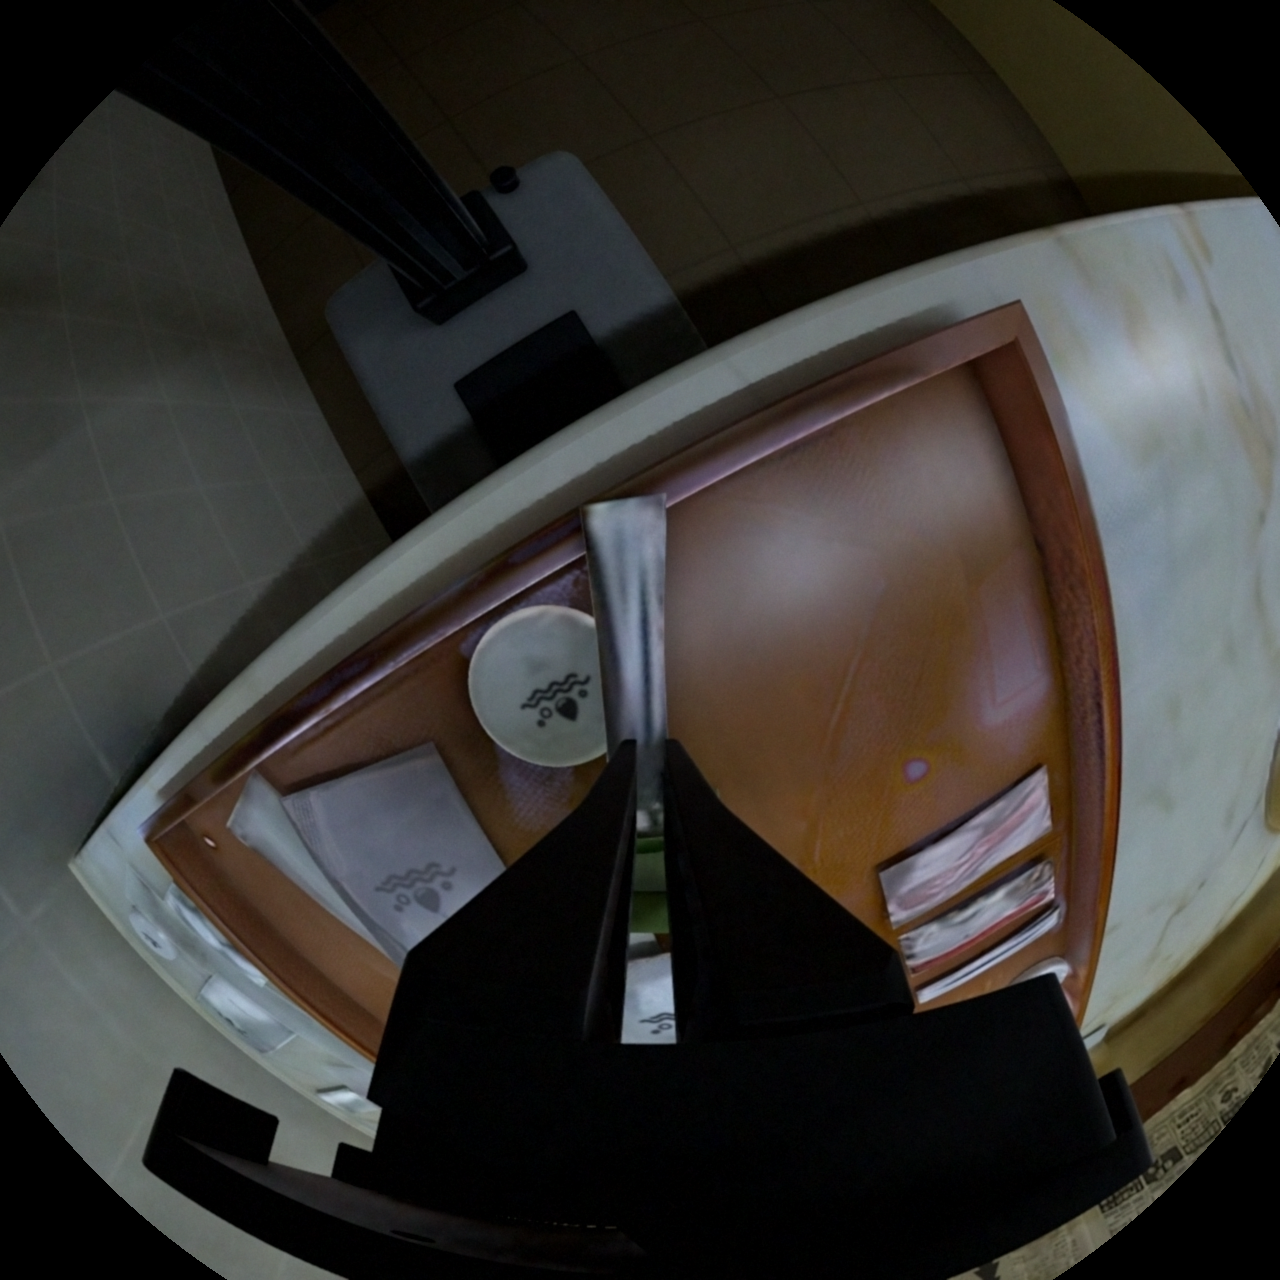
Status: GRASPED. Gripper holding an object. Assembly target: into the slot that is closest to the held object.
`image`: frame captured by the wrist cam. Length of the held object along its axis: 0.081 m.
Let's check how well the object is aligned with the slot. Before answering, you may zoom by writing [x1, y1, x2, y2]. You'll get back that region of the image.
[470, 620, 780, 930]
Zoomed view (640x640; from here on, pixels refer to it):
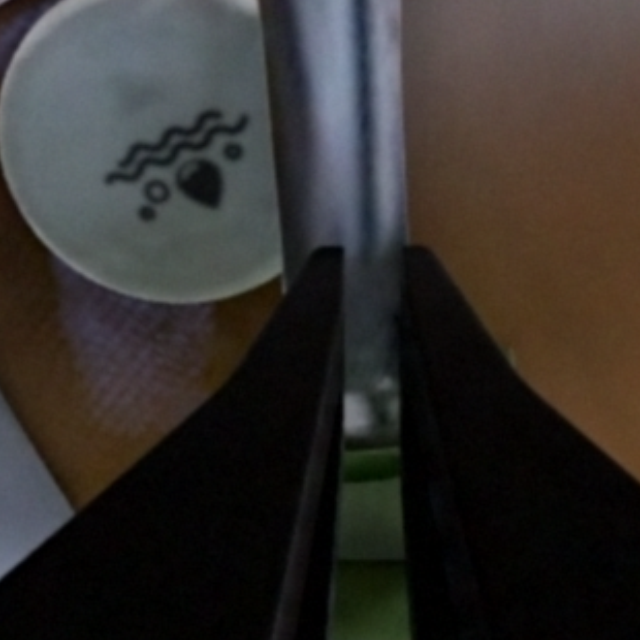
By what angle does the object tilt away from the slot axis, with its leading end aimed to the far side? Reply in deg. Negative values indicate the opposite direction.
0
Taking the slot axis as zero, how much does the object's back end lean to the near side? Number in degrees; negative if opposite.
0
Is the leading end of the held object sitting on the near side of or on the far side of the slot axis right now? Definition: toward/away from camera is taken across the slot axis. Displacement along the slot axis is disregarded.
far side
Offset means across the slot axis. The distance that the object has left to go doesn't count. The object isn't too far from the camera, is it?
Yes, it is.
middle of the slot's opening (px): (357, 468)
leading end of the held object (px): (359, 456)
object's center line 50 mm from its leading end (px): (334, 58)
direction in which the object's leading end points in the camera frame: [0.05, 0.95, 0.30]
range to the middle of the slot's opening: 13.1 cm
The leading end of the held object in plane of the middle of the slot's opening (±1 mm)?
yes
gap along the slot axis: 0.2 mm
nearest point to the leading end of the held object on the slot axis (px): (357, 467)
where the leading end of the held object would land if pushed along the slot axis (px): (359, 457)
